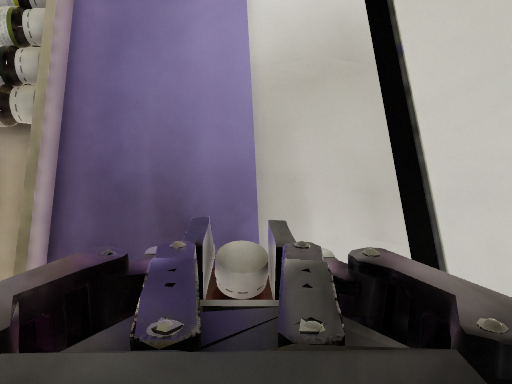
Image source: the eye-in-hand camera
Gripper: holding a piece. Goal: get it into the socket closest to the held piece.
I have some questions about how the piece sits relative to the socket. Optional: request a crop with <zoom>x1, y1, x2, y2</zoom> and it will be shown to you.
<zoom>190, 220, 300, 330</zoom>
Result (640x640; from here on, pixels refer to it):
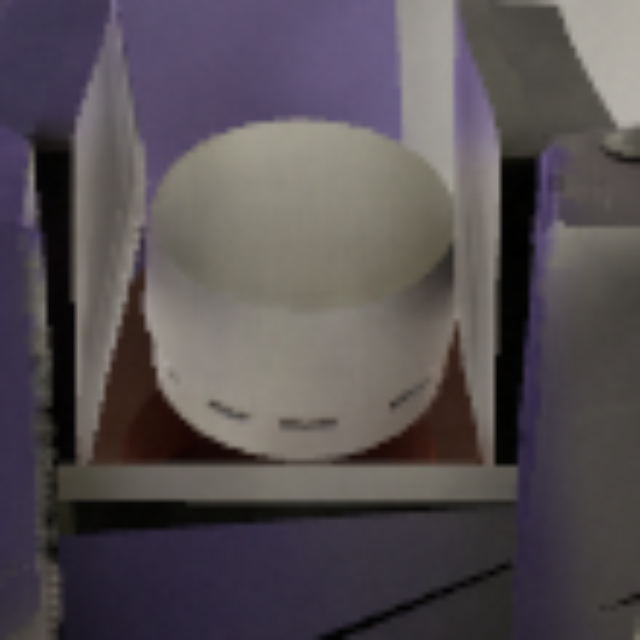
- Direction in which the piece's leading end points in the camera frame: [-0.04, 0.86, 0.51]
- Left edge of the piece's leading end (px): (154, 354)
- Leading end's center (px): (299, 357)
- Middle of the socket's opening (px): (279, 456)
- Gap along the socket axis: 9.2 mm
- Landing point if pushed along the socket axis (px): (297, 450)

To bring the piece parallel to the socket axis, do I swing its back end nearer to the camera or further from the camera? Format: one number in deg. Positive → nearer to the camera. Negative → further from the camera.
1.4
